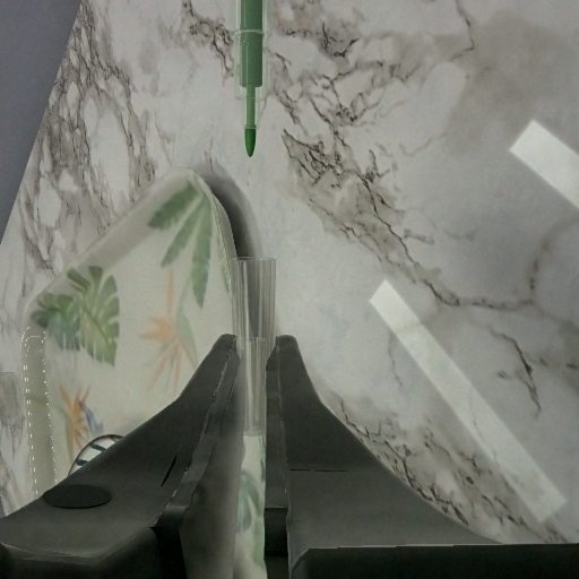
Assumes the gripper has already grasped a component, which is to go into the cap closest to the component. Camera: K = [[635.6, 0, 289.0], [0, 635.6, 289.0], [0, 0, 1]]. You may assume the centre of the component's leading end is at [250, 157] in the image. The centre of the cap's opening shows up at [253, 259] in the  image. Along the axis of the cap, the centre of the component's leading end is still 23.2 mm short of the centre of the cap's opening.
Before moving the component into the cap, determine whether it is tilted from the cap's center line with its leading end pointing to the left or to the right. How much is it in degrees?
1 degree left

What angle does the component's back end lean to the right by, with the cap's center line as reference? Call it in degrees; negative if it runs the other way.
+1

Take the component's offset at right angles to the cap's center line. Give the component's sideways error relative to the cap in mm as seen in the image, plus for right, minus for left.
-1 mm

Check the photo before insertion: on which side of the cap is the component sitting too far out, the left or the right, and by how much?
The left, 1 mm

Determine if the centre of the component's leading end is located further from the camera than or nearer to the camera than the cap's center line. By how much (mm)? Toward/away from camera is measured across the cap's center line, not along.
Unclear from this view: somewhere between 7 mm nearer and 6 mm further. I'd look again from closer, or from another side.
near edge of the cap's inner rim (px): [253, 260]
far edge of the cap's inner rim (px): [253, 257]
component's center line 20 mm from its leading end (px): [251, 67]
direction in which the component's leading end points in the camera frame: [-0.02, 0.99, 0.13]
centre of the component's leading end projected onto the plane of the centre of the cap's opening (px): [250, 258]
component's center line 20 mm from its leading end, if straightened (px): [250, 67]
